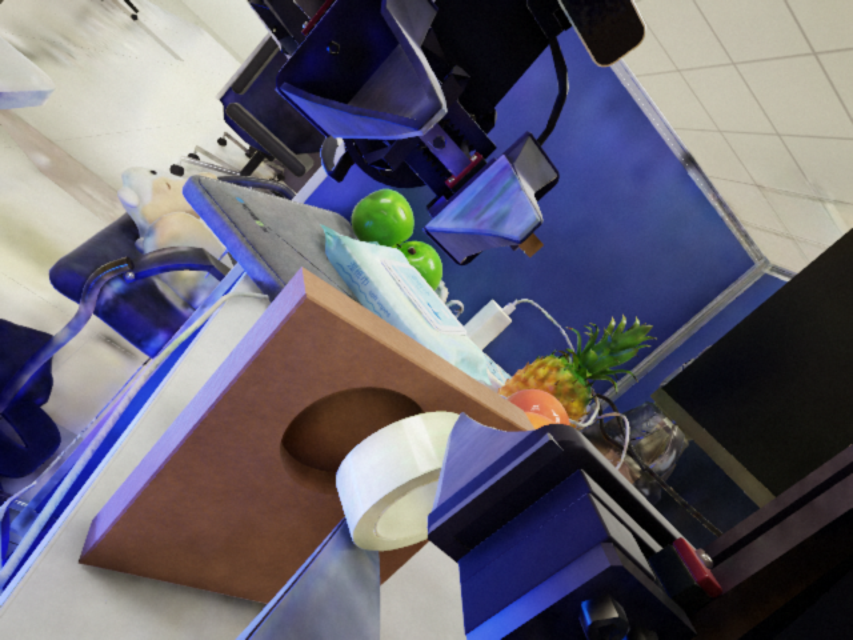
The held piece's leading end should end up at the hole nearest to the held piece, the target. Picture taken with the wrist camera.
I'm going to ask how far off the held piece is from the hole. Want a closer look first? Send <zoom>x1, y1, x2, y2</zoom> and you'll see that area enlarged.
<zoom>200, 240, 590, 630</zoom>
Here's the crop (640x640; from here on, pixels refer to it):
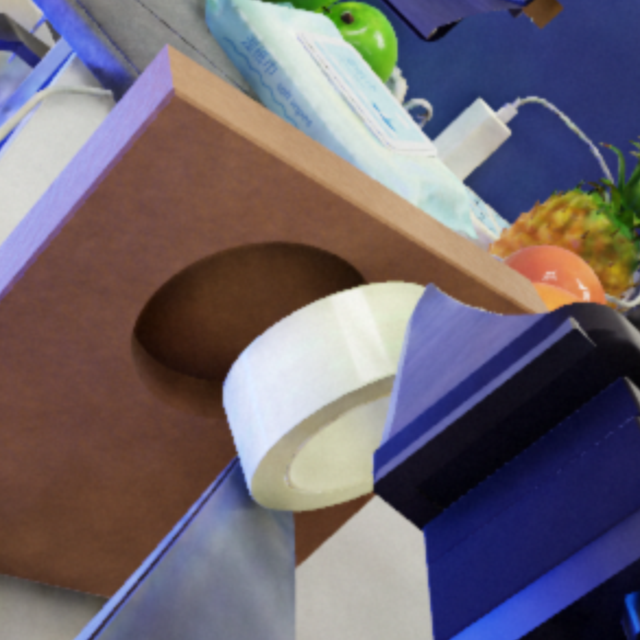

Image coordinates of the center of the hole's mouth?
(258, 336)

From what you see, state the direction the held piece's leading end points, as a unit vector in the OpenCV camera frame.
[-0.39, -0.66, 0.64]

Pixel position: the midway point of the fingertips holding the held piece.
(342, 374)

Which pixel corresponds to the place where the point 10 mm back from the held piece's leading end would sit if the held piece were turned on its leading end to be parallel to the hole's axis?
(351, 397)

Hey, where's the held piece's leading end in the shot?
(338, 357)

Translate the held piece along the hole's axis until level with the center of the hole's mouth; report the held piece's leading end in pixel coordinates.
(324, 313)

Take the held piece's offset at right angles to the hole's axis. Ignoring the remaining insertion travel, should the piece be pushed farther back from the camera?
Yes.

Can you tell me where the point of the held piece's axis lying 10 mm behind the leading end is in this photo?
(358, 402)

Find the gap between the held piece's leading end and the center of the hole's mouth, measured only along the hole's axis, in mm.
12.3

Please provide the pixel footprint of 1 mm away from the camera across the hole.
3.5

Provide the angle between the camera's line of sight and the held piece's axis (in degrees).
62.4

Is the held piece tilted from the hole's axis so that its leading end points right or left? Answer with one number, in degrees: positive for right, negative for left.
-6.6

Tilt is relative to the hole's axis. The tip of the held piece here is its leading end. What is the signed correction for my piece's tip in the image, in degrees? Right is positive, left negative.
6.6°

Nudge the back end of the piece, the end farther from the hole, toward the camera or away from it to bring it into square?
Toward the camera
